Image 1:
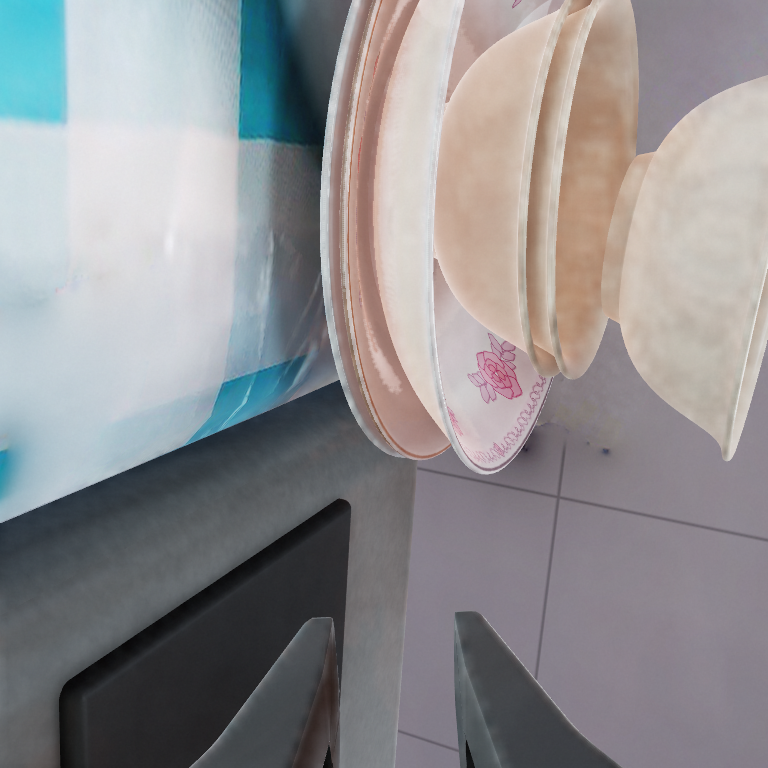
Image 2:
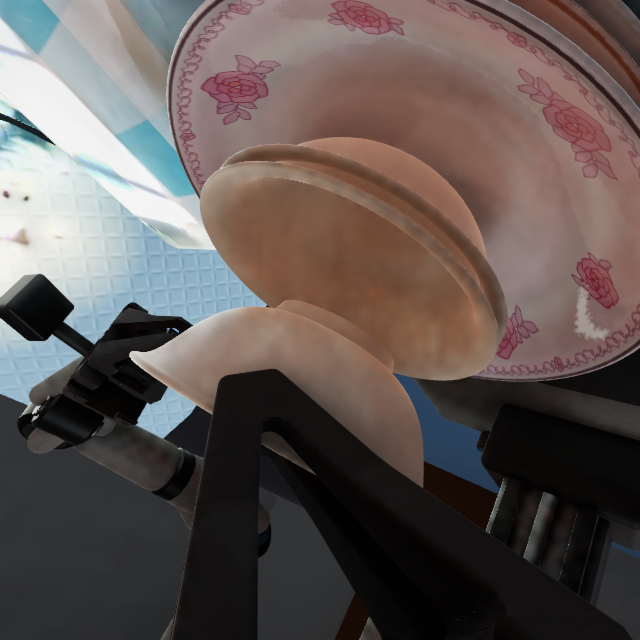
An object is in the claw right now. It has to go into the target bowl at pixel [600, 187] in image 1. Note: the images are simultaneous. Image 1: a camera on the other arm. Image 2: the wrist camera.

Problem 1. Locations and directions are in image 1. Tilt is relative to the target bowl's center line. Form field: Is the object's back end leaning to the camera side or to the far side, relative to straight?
The back end leans 2° to the camera side.
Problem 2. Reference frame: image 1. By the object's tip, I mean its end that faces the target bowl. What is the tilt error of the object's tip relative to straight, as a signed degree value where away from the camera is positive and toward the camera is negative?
+2°
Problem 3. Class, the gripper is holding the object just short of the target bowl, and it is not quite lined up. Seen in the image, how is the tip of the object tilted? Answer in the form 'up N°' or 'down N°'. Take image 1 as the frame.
up 4°
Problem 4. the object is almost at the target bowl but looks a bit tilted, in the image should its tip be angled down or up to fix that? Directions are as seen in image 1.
its tip should be angled down.
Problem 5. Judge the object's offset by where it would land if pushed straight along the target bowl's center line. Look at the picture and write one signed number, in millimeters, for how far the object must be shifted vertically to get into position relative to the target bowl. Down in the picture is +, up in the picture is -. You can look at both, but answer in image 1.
-14.1 mm
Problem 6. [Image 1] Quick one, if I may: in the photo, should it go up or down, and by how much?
Up, 14.1 mm
